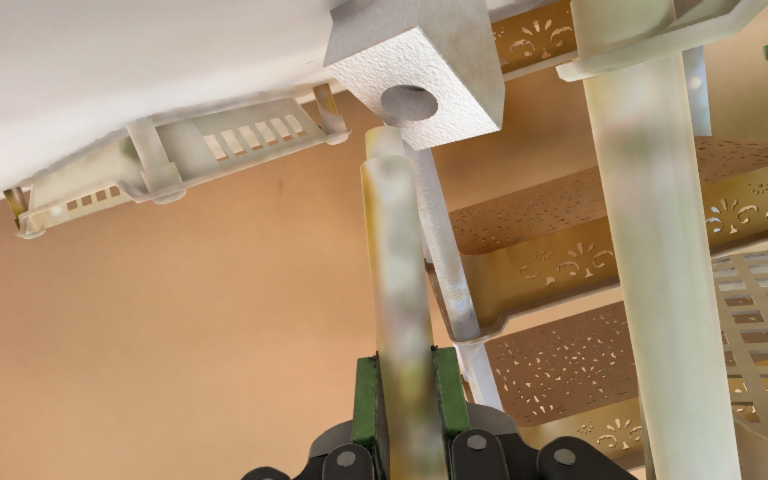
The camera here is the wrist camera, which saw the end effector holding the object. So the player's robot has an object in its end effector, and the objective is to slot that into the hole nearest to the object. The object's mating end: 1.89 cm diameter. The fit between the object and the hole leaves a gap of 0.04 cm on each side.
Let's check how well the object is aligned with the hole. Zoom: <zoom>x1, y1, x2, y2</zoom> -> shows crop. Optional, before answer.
<zoom>190, 10, 530, 350</zoom>
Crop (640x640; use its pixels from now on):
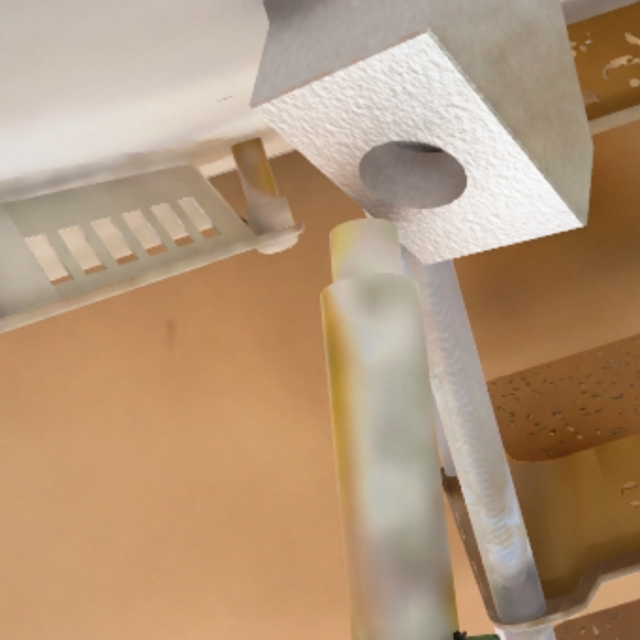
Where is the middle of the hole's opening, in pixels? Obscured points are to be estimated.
(412, 176)
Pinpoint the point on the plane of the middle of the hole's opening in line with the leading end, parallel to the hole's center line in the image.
(367, 212)
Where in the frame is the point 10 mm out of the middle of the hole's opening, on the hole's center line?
(404, 223)
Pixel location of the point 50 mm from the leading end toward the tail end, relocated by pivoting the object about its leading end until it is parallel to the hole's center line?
(317, 476)
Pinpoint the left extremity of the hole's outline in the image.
(358, 166)
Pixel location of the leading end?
(363, 232)
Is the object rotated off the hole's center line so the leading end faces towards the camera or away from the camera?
Towards
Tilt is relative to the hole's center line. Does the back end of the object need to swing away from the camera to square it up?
No
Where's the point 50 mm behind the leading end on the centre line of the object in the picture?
(389, 488)
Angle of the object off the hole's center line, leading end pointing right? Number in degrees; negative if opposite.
-15
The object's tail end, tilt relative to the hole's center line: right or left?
Right
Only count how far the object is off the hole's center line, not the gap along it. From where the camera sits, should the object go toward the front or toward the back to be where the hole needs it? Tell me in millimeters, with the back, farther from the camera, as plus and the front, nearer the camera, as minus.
-13.9 mm
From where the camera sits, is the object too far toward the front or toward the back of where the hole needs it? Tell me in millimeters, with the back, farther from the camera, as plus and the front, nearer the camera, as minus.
+13.9 mm
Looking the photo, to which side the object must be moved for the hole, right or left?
Right
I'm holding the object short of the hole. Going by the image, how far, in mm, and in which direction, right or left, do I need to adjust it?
7.2 mm, right
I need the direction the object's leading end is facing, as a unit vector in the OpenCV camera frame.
[-0.10, -0.98, 0.17]
